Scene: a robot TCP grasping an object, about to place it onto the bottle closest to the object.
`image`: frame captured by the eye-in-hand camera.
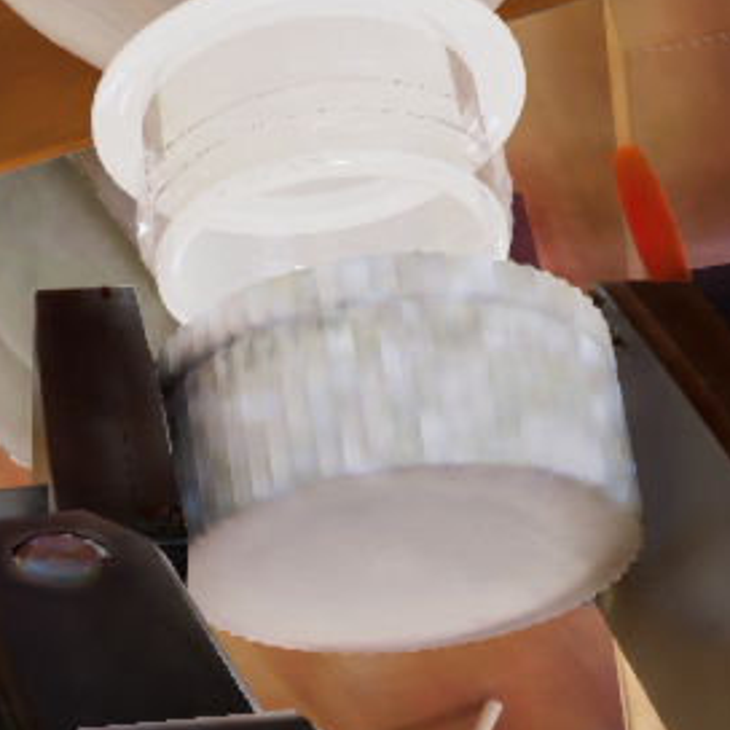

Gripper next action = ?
Move the object 1.8 mm to the left and 5.2 mm away from the viewer. Then slide it straight on.
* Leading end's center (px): [375, 365]
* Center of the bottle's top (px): [332, 267]
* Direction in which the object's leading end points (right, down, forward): [-0.03, -0.82, 0.57]
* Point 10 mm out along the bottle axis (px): [350, 389]
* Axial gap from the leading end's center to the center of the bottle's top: 11.4 mm
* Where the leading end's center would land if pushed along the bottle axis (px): [352, 224]
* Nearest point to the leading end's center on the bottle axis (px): [353, 407]
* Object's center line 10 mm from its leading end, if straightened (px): [397, 499]
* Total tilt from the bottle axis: 2°
